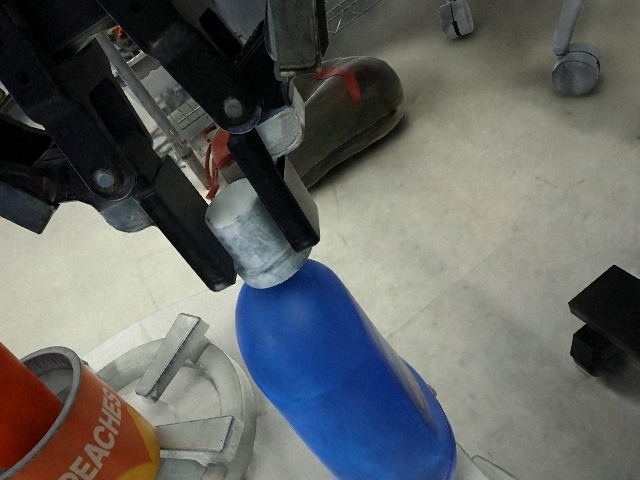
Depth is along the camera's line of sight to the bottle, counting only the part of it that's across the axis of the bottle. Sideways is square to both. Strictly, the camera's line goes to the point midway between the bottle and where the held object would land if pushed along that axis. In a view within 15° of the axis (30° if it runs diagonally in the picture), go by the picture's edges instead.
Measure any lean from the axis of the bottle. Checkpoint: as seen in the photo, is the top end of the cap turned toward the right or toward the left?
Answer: left
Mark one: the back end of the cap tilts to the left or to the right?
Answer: left
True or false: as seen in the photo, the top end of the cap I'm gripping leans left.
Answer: True
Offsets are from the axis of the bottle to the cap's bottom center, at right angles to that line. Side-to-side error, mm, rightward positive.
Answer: 8 mm
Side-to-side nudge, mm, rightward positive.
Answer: -8 mm
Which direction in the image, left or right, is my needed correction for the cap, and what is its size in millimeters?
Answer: Left, 8 mm
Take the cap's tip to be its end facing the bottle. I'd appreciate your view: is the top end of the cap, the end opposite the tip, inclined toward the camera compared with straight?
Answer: No
